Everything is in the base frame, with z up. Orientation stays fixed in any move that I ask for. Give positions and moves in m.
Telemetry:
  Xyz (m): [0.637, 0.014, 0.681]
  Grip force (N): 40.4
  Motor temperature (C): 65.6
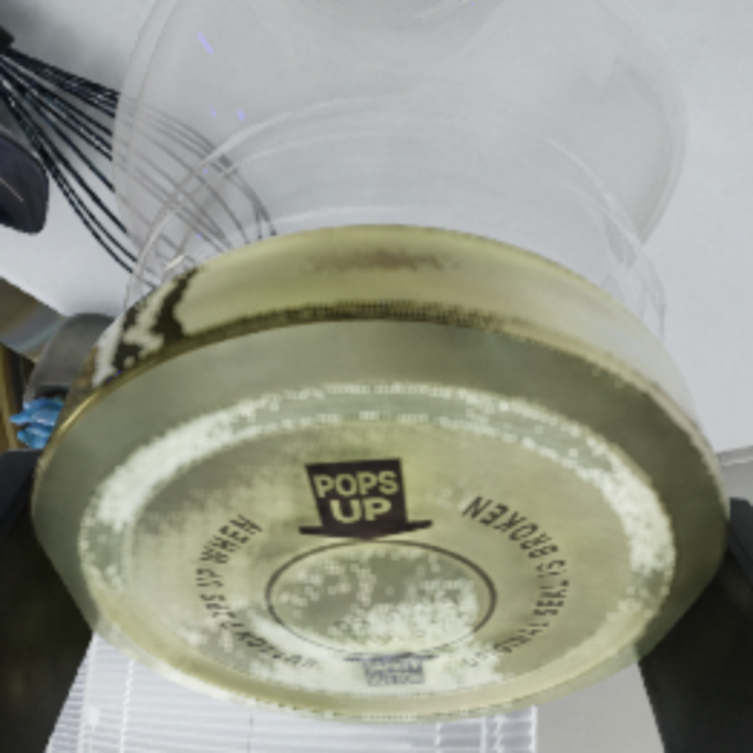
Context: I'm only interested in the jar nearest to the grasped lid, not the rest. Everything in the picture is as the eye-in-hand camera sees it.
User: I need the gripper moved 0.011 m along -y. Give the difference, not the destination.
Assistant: [0.000, -0.011, 0.000]
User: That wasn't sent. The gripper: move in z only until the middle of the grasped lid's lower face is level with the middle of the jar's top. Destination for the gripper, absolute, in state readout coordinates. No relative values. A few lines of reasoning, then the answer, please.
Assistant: Now at [0.637, 0.014, 0.681]
Move by [0.000, 0.000, -0.013]
x: 0.637 + 0.000 = 0.637
y: 0.014 + 0.000 = 0.014
z: 0.681 - 0.013 = 0.668
Answer: [0.637, 0.014, 0.668]
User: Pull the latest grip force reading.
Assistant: 40.4 N
